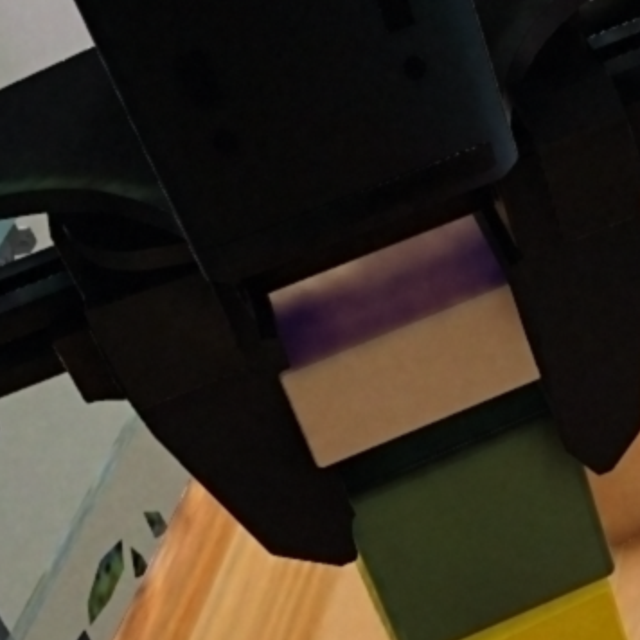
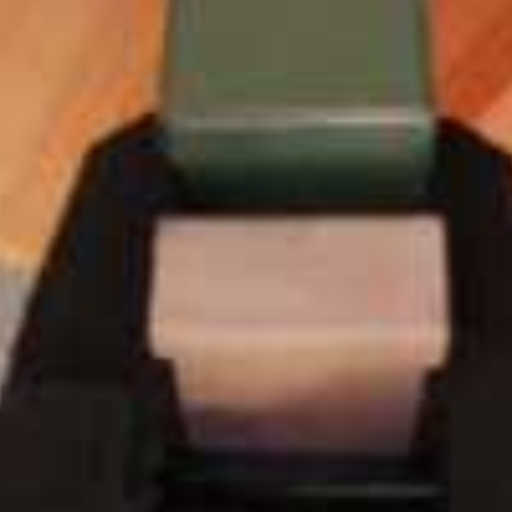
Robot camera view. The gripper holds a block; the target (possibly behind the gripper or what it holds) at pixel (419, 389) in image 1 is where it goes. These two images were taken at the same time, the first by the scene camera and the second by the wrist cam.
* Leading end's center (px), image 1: (410,355)
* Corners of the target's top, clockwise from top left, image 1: (286,375), (494,288), (567,404), (335,502)
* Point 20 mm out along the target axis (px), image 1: (371,261)
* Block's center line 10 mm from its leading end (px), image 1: (385,290)
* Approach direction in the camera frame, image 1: [0.28, 0.77, 0.58]
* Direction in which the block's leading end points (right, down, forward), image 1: [0.28, 0.75, 0.59]
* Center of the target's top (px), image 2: (301,201)
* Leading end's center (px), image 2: (302,286)
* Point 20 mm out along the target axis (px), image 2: (298,354)
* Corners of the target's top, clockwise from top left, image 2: (152,120), (439,114), (427,270), (184,273)
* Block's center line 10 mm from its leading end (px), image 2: (300,364)
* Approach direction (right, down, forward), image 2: [0.06, -0.78, 0.62]
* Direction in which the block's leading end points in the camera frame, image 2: [0.06, -0.79, 0.60]
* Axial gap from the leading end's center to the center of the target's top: 8.5 mm
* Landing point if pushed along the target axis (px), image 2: (303,225)
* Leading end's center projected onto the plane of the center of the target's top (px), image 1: (430,408)

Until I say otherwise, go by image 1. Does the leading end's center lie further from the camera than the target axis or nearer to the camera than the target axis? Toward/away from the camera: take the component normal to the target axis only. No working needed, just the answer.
Nearer

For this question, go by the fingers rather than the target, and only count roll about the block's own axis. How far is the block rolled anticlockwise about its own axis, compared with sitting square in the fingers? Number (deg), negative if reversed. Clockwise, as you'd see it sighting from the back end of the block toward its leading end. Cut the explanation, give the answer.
2

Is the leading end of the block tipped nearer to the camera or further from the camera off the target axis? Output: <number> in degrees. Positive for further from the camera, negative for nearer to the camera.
1

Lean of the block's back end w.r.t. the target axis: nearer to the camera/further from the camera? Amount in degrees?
Nearer, 1°

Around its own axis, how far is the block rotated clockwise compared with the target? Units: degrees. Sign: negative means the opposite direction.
1

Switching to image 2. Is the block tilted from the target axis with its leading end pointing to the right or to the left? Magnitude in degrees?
0°
